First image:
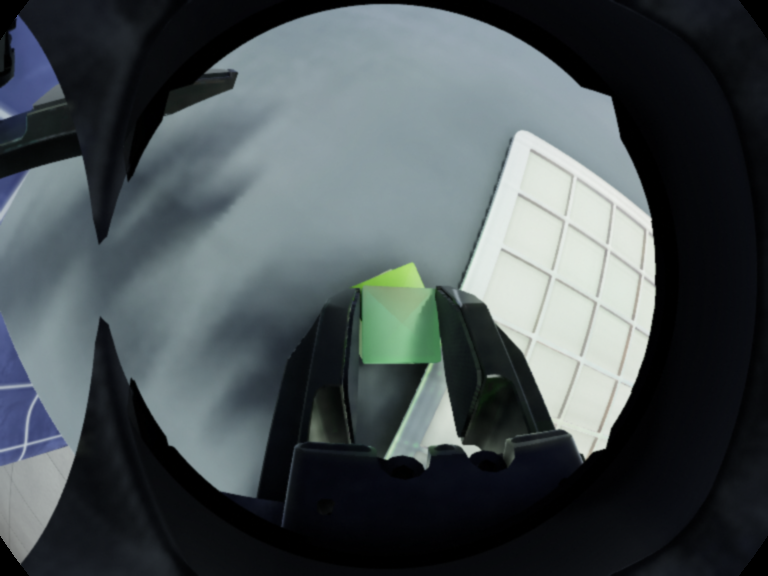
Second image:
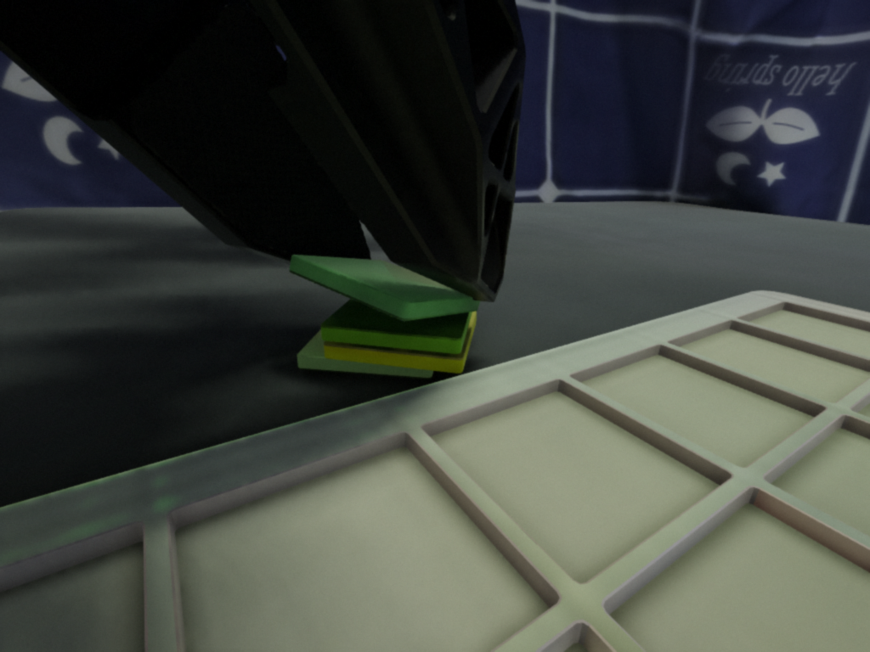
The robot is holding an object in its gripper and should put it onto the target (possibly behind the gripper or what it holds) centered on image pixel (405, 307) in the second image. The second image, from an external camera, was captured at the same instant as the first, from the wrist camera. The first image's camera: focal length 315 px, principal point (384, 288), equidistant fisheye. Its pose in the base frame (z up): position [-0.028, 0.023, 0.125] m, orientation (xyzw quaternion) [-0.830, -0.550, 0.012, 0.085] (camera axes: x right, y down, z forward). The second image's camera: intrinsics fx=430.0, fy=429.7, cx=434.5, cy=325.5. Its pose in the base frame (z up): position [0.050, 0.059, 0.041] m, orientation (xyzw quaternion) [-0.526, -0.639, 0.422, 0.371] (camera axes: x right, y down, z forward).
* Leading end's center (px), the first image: (399, 325)
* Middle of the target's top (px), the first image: (395, 307)
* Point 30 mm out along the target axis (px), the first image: (407, 297)
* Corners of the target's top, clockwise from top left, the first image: (346, 288), (413, 260), (442, 326), (375, 356)
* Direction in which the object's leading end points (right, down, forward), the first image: [-0.20, 0.36, 0.91]
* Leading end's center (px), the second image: (388, 292)
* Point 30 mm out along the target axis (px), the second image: (406, 154)
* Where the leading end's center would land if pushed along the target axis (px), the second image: (389, 318)
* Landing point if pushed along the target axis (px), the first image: (398, 326)

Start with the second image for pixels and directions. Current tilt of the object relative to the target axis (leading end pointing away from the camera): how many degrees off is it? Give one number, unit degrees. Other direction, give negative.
-5

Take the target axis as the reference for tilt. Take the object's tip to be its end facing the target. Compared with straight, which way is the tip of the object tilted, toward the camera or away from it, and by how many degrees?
Toward the camera, 5°

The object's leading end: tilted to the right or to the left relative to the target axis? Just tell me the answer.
Left

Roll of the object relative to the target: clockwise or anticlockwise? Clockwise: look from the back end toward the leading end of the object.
Clockwise

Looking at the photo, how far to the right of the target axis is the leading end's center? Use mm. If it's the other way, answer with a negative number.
-3.4

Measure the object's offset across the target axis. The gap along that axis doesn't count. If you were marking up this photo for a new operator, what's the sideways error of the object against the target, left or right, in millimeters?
Left, 3.4 mm

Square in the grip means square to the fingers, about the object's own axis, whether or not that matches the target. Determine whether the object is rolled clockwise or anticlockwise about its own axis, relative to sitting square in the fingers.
Anticlockwise

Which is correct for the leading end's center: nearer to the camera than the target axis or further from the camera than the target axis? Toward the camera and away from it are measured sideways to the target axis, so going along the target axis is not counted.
Nearer
